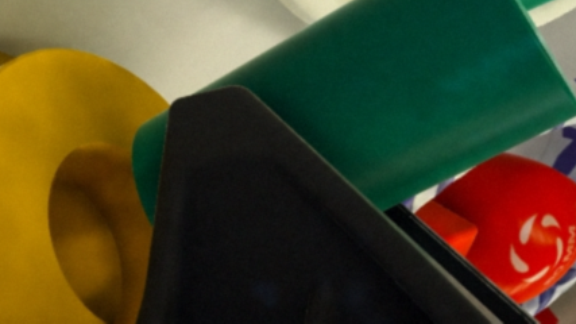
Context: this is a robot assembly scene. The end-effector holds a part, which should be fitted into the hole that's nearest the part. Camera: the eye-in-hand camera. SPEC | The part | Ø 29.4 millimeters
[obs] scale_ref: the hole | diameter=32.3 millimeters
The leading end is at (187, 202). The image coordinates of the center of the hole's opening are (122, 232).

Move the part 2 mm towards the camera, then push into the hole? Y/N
No. Tilt the part's rear end 4 degrees down in the image and 10 degrees towards the camera, pivoting on its leading end. Then make that move, and slide it straight in.
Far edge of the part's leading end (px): (222, 188)
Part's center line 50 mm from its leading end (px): (466, 52)
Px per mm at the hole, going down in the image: 6.1
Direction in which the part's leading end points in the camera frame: [-0.81, 0.49, 0.32]
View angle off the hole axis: 49 degrees
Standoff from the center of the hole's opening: 14 mm
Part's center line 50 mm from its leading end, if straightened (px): (467, 79)
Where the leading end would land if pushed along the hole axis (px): (127, 229)
